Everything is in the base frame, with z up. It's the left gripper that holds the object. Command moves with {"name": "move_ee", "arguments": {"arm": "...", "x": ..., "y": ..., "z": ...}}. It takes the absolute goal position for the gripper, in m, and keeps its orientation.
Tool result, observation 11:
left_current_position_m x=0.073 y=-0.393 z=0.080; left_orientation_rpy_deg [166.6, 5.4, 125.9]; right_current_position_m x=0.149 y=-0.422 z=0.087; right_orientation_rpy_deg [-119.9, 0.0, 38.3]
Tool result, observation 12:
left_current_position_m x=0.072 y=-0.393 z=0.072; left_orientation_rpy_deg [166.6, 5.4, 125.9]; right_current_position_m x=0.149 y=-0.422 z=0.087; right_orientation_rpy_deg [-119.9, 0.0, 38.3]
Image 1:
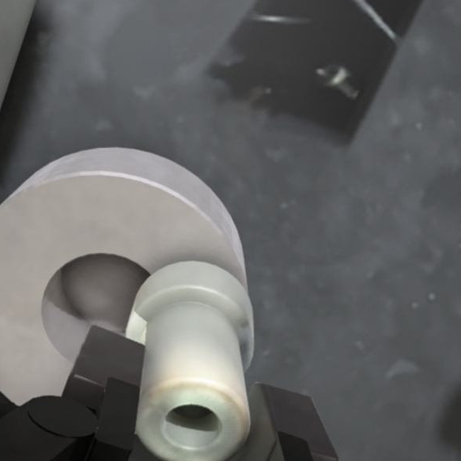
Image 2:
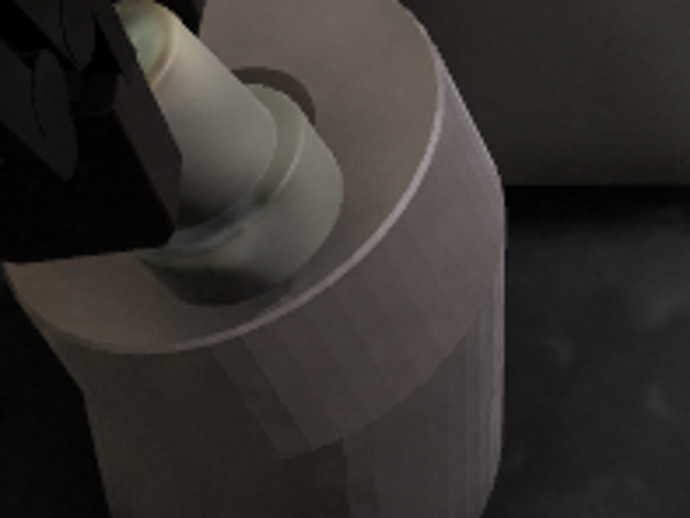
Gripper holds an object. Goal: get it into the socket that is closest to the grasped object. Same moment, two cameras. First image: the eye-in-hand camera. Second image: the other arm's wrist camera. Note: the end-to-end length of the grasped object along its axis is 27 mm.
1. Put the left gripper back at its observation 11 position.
{"name": "move_ee", "arguments": {"arm": "left", "x": 0.073, "y": -0.393, "z": 0.080}}
